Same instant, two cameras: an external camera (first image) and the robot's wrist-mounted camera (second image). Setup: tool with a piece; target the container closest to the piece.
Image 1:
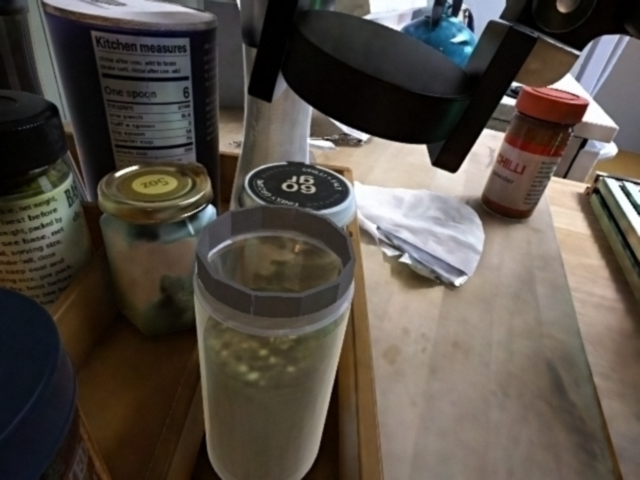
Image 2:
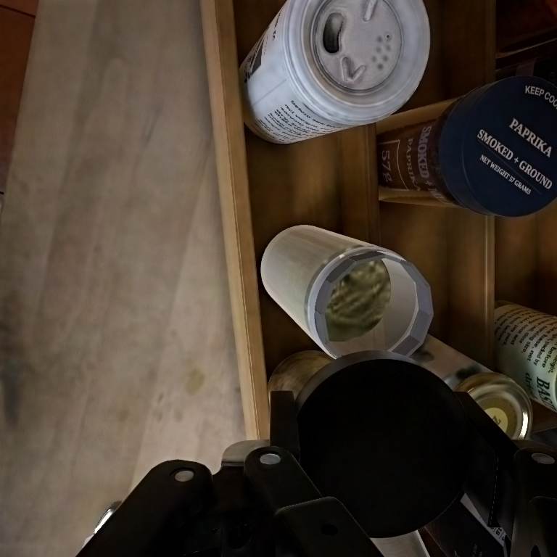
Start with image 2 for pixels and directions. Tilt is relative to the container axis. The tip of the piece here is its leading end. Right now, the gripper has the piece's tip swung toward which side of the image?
Right

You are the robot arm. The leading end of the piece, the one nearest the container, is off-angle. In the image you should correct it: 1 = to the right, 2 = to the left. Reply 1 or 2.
2

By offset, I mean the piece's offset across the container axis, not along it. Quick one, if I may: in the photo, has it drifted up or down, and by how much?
Down, 25.5 mm

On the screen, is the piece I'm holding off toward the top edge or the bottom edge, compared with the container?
bottom

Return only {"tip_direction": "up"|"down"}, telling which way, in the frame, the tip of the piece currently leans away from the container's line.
{"tip_direction": "down"}

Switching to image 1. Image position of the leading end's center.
(368, 94)

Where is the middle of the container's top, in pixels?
(278, 243)

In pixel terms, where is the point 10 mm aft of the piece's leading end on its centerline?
(383, 58)

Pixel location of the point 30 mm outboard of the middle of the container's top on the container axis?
(286, 141)

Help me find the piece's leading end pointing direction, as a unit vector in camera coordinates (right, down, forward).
[-0.29, 0.69, 0.66]

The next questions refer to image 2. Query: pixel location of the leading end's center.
(372, 433)

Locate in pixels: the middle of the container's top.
(378, 314)

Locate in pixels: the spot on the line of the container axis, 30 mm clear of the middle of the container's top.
(418, 339)

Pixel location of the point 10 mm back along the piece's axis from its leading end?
(380, 447)

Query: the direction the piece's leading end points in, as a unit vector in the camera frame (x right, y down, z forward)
[-0.04, -0.07, 1.00]

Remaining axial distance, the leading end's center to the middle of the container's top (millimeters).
37.8 mm

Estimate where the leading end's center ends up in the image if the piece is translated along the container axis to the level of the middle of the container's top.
(330, 384)

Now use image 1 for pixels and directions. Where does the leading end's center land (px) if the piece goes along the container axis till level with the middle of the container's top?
(346, 210)

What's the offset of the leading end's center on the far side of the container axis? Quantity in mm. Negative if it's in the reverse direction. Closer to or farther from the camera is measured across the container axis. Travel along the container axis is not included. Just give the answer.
24.5

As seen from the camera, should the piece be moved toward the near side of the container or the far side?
near
